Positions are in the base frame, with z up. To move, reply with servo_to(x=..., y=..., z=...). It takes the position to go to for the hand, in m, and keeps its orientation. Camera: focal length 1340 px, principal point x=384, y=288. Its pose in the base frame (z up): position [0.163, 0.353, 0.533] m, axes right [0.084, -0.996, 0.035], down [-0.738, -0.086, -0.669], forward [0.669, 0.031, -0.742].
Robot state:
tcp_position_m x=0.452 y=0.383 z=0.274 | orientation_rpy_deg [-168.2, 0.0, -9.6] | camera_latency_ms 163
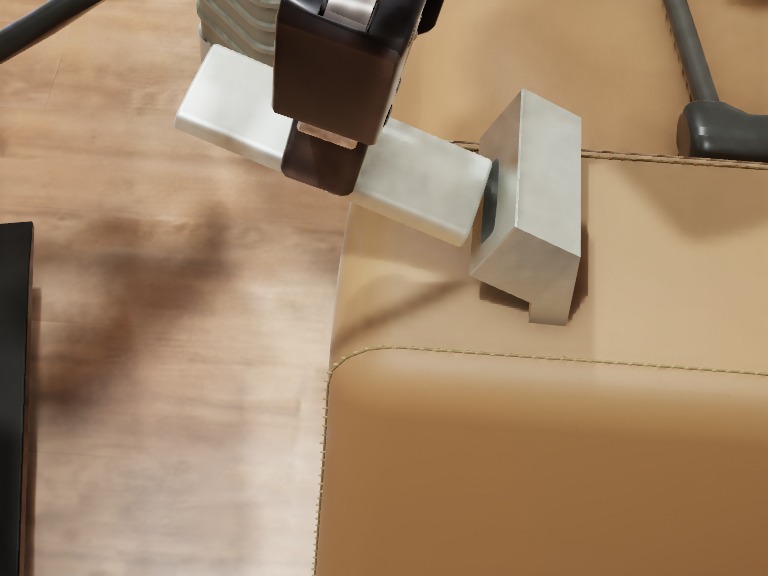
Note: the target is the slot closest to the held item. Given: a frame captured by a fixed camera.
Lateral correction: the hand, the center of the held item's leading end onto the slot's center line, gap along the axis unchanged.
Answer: servo_to(x=0.454, y=0.382, z=0.275)
